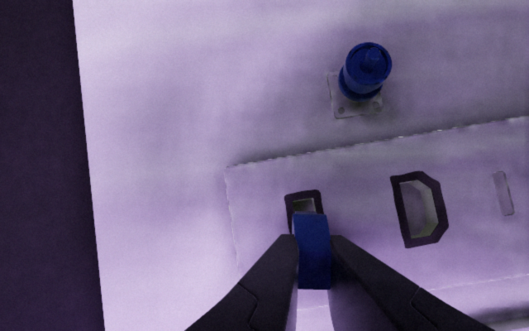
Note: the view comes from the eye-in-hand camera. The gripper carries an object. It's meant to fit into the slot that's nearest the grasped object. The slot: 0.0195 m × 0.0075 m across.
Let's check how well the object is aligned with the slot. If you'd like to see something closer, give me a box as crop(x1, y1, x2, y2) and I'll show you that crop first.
crop(230, 160, 370, 300)
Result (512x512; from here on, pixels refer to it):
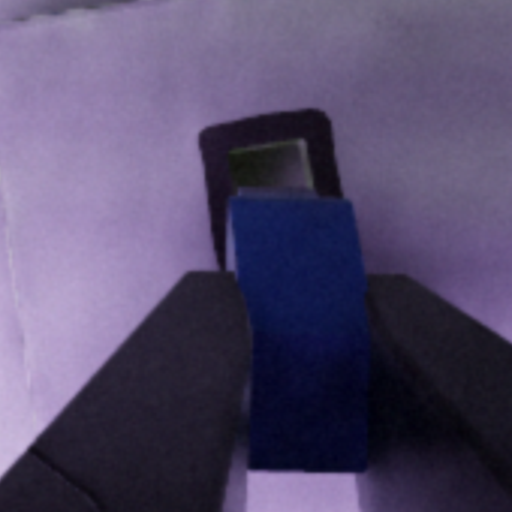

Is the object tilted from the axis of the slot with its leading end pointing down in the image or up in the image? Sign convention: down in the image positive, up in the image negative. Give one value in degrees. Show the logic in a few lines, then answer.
Leading end at (274, 293)
20 mm back along its center line: (298, 373)
If it were straight, that would be at (285, 307)
The difference has a component of 66.2 px down in the image
At about 14.11 px/mm, that's 66.2 / 14.11 = 4.7 mm
Its tail end leans asin(4.7 / 20) = 14° that way, so its leading end points up in the image
=> -14

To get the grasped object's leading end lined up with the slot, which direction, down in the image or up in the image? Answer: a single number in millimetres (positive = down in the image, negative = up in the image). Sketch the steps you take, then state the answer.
Leading end at (274, 293), slot at (284, 249)
Gap along the axis ≈ 5.3 mm
Pushed straight in, it lands at (271, 289)
Its miss has a component of 40.3 px down in the image
Scale that way ≈ 11.26 px/mm
Offset = 40.3 / 11.26 = 3.6 mm
=> -3.6

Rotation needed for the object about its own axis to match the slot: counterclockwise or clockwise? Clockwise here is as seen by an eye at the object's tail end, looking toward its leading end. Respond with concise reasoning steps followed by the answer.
Across its leading end, its midline runs from (236, 292) to (312, 293)
Matched to the slot, that would run from (236, 299) to (312, 286)
So it's rolled about 11° clockwise
=> Counterclockwise

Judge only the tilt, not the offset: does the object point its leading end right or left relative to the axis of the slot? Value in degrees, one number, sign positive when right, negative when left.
-3

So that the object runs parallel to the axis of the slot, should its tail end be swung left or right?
Left

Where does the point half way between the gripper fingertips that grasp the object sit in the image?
(277, 339)

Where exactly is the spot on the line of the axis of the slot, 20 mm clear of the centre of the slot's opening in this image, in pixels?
(297, 255)

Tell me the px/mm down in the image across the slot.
11.2

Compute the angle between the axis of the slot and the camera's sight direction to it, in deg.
3 deg

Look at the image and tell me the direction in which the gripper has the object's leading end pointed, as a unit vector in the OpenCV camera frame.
[0.01, -0.10, 0.99]
